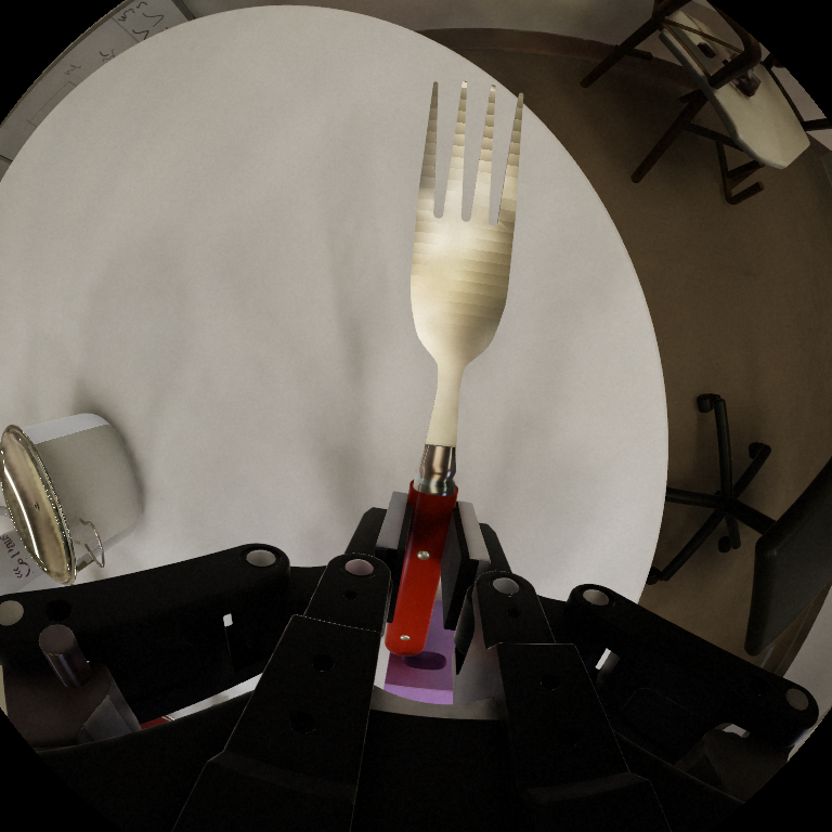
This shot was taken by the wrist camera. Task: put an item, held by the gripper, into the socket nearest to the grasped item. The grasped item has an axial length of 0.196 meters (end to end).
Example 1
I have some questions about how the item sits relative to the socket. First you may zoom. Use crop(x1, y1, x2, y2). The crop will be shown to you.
crop(320, 520, 480, 680)
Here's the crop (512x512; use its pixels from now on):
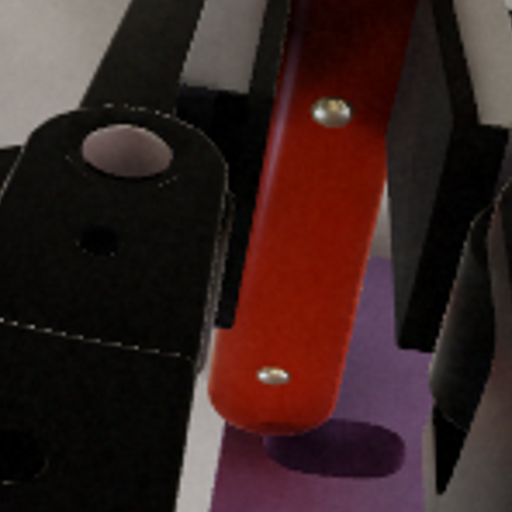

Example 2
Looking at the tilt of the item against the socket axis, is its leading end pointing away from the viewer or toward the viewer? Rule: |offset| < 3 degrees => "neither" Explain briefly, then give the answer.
If it were straight, the item would be seen about 41° from end-on
It's seen about 31° from end-on
Its tail end leans 41 - 31 = 10° toward the viewer, so its leading end points away from the viewer
Answer: away

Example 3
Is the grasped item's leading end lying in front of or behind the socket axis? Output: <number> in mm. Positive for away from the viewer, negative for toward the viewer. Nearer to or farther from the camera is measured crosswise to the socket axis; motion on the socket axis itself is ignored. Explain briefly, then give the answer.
Leading end at (266, 422), socket at (335, 447)
Gap along the axis ≈ 0.5 mm
Pushed straight in, it lands at (266, 424)
Its miss has a component of 10.8 px away from the viewer
Scale that way ≈ 5.09 px/mm
Offset = 10.8 / 5.09 = 2.1 mm
Answer: 2.1

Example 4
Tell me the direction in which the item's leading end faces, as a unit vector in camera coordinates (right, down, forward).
[-0.10, 0.93, 0.35]
